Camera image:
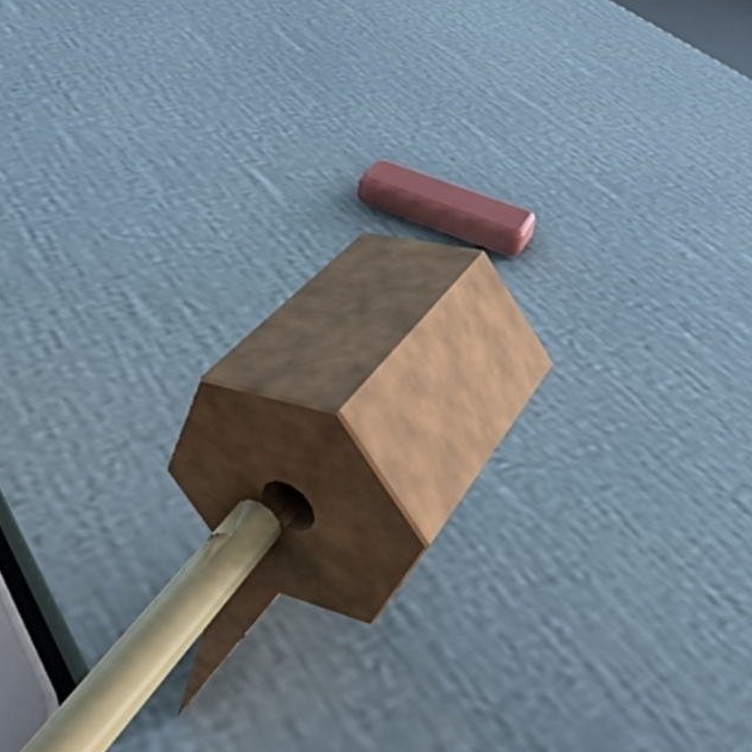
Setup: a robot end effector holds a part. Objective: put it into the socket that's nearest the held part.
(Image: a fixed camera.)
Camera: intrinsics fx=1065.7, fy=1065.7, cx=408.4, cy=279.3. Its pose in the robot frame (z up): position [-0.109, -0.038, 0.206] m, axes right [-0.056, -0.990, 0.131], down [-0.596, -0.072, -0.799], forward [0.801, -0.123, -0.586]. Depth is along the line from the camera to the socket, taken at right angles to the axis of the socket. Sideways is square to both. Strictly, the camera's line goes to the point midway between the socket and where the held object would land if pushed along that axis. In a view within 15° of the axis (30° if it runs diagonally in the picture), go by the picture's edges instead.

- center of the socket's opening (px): (287, 506)
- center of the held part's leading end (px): (258, 519)
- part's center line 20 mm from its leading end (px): (173, 621)
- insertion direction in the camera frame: [0.46, -0.47, 0.75]
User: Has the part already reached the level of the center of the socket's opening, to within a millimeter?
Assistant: yes
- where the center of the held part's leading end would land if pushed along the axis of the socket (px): (260, 517)
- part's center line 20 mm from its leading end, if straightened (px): (172, 618)
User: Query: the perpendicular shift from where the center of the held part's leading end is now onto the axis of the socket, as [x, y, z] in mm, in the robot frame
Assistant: [-2.2, -3.7, 5.3]
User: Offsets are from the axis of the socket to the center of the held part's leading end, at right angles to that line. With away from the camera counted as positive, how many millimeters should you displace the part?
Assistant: -6.5 mm
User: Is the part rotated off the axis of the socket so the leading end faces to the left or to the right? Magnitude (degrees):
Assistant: left, 1°
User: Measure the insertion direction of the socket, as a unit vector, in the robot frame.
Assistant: [0.86, -0.52, 0.00]
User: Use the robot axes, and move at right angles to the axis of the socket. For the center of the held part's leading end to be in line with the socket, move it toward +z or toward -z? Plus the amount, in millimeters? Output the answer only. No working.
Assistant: +z, 5.3 mm
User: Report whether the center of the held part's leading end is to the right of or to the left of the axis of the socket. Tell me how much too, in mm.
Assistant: left, 1.8 mm
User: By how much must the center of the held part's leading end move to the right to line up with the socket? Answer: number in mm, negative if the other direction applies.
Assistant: 1.8
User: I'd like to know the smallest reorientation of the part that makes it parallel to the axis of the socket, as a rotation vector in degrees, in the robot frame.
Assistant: [1, 1, -1]
